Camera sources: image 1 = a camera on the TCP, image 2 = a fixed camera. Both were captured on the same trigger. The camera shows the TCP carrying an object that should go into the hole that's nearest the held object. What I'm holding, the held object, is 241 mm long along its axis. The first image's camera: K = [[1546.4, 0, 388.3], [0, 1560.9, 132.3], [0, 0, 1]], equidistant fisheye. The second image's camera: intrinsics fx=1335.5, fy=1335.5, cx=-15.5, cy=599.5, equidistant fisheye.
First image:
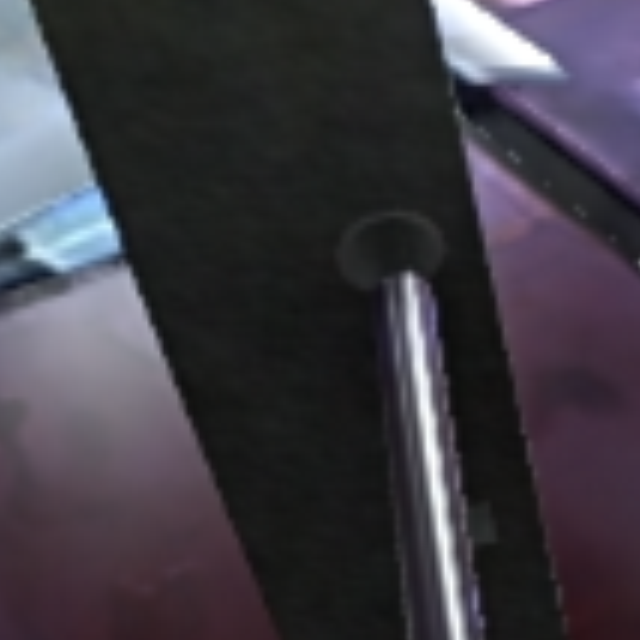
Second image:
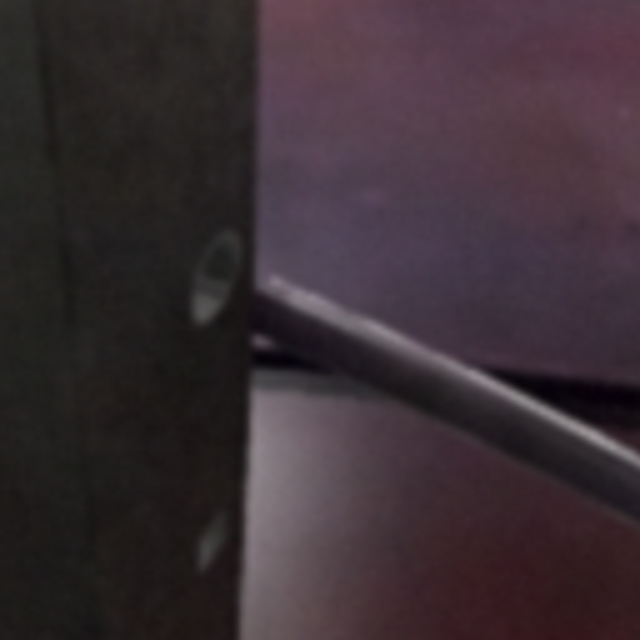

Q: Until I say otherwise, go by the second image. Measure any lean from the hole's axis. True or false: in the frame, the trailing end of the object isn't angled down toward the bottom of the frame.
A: False

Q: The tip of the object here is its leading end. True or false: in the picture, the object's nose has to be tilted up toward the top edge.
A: False

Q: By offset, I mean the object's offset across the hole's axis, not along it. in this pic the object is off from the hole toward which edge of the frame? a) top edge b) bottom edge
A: b

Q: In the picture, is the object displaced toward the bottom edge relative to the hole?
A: Yes

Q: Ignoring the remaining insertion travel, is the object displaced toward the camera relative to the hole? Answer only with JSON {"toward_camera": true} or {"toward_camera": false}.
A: {"toward_camera": false}

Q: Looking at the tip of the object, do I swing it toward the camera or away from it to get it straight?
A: Away

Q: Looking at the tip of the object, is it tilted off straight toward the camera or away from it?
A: Toward

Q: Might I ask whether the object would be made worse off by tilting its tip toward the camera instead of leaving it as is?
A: Yes
